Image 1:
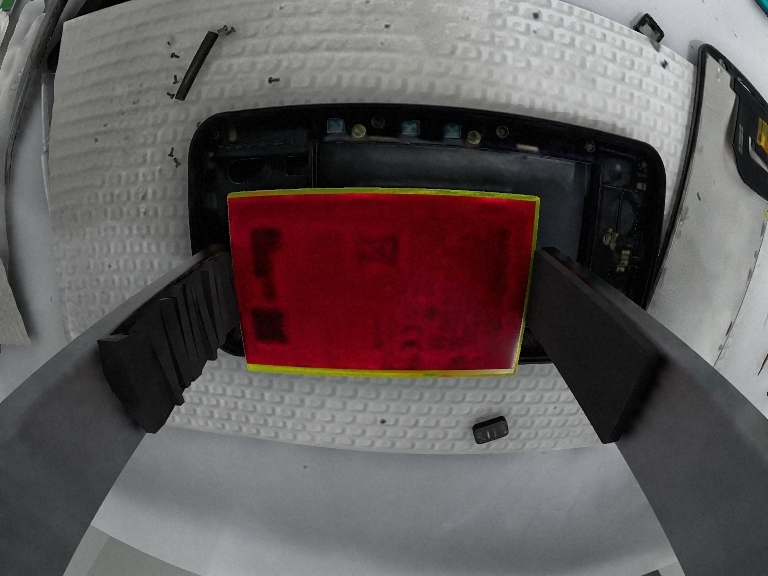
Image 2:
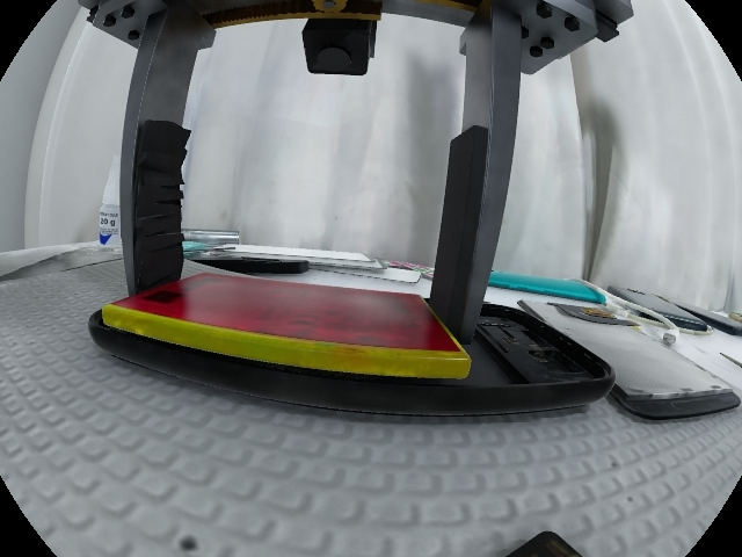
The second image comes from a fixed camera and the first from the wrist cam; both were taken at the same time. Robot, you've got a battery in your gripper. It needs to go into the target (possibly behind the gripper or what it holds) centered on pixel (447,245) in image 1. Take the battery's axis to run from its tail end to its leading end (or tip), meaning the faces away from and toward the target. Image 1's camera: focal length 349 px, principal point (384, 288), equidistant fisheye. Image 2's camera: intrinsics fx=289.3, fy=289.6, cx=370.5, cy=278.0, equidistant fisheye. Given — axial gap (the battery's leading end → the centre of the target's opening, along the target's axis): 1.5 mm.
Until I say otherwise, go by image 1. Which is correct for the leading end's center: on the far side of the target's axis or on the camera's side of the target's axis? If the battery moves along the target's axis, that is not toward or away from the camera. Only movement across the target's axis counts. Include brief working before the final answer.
Image 1: leading end at (381, 286), target at (447, 245)
Image 2: leading end at (284, 318), target at (351, 318)
Let g be the gap along the axis, d the offset away from image 1's camera, and s the offset to the right in image 1
s ≈ -18.7 mm
In image 1 it looks -2.4 mm out along the axis: 0.25 g + 0.88 d + 0.4 s = -2.4
In image 2 it looks -1.8 mm out along the axis: 0.95 g - 0.3 d + 0.08 s = -1.8
Solving: g = 1.4 mm, d = 5.4 mm
Answer: far side

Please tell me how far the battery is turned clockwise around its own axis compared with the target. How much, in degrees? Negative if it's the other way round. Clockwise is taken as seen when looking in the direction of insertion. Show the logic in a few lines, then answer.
Across its leading end, its midline runs from (240, 284) to (524, 288)
Matched to the target, that would run from (240, 282) to (524, 290)
So it's rolled about 1° counterclockwise
Answer: -1

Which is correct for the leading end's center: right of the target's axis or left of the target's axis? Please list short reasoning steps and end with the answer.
Leading end at (381, 286), target at (447, 245)
Gap along the axis ≈ 1.5 mm
Pushed straight in, it lands at (381, 284)
Its miss has a component of 73.7 px left
Scale that way ≈ 3.94 px/mm
Offset = 73.7 / 3.94 = 18.7 mm
Answer: left

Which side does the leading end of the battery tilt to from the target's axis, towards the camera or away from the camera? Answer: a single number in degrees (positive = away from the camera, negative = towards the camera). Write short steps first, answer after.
If it were straight, the battery would be seen about 18° from end-on
It's seen about 18° from end-on
Its tail end leans 18 - 18 = 0°
Answer: 0
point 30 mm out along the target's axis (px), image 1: (475, 280)
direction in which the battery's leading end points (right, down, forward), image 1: [0.01, -0.31, 0.95]
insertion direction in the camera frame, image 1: [0.01, -0.31, 0.95]
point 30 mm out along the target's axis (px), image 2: (361, 209)
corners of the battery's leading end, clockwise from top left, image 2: (102, 325), (204, 284), (419, 306), (468, 381)
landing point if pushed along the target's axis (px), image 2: (284, 323)

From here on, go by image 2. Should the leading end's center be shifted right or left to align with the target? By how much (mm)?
right, 17.6 mm
